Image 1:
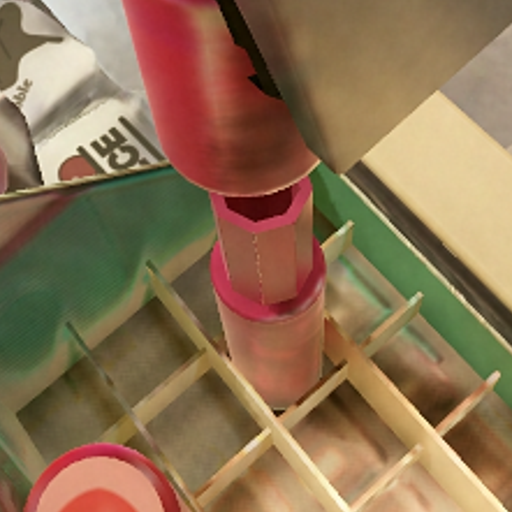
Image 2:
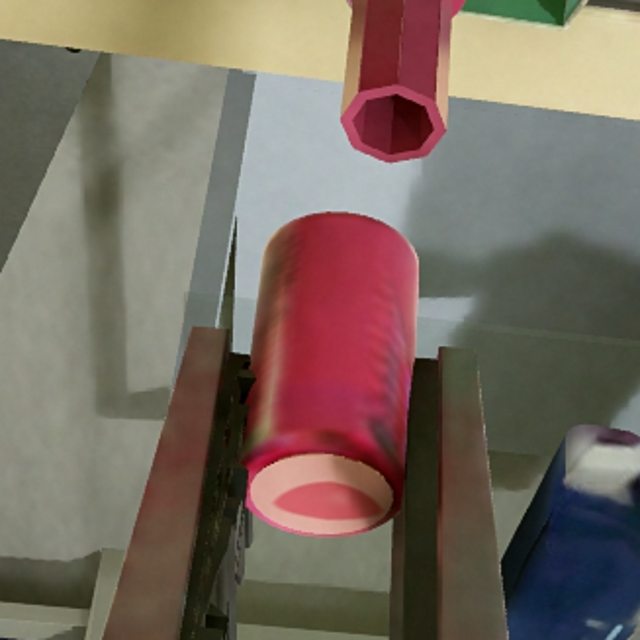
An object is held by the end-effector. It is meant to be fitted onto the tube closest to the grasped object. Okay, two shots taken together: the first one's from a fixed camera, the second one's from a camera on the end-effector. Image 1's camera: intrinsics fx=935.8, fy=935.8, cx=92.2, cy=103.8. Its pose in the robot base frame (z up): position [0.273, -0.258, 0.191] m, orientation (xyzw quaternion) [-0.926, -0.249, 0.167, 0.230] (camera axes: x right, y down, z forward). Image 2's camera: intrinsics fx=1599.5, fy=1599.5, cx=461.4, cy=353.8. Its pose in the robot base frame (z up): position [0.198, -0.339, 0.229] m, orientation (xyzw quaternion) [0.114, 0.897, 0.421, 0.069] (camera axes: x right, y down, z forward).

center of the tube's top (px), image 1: [258, 184]
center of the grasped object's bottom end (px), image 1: [244, 119]
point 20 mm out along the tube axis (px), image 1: [249, 102]
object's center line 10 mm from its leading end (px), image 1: [238, 60]
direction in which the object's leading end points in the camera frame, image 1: [0.19, 0.53, 0.83]
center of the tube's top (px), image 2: [393, 125]
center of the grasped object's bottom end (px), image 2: [341, 262]
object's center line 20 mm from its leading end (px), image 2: [328, 411]
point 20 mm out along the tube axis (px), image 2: [384, 245]
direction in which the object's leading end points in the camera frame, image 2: [0.02, -0.78, 0.62]
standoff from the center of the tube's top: 27.0 mm
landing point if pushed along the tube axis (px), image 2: [357, 96]
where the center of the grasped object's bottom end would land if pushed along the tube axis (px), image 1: [257, 230]
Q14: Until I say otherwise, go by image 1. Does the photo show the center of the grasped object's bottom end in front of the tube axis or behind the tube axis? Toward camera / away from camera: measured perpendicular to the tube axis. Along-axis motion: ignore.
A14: in front
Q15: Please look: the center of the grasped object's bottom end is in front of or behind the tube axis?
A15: in front
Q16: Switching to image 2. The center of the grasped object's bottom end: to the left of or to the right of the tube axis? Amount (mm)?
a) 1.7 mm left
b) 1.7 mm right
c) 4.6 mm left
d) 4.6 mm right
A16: c
